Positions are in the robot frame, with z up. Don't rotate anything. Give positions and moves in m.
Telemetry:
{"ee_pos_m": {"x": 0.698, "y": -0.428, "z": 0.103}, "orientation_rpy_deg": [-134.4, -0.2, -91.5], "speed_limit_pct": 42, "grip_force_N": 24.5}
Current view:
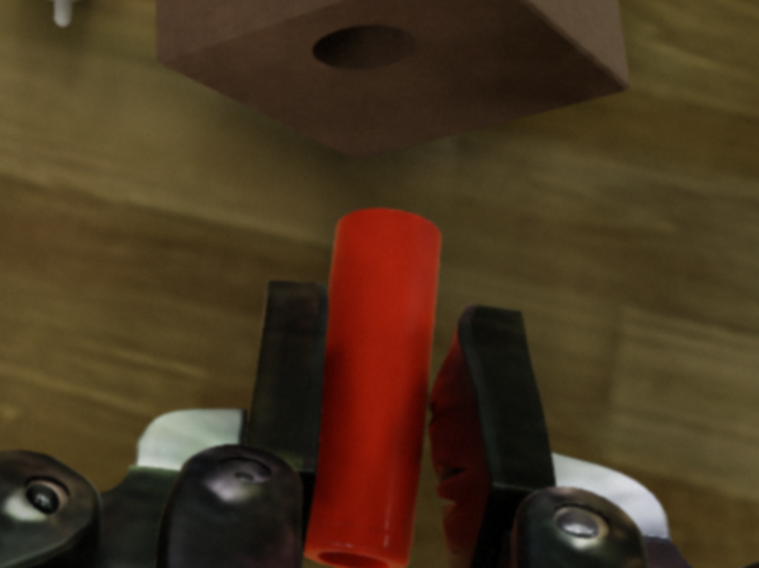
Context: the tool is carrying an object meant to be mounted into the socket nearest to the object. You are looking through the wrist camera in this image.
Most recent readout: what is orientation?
[-134.4, -0.2, -91.5]
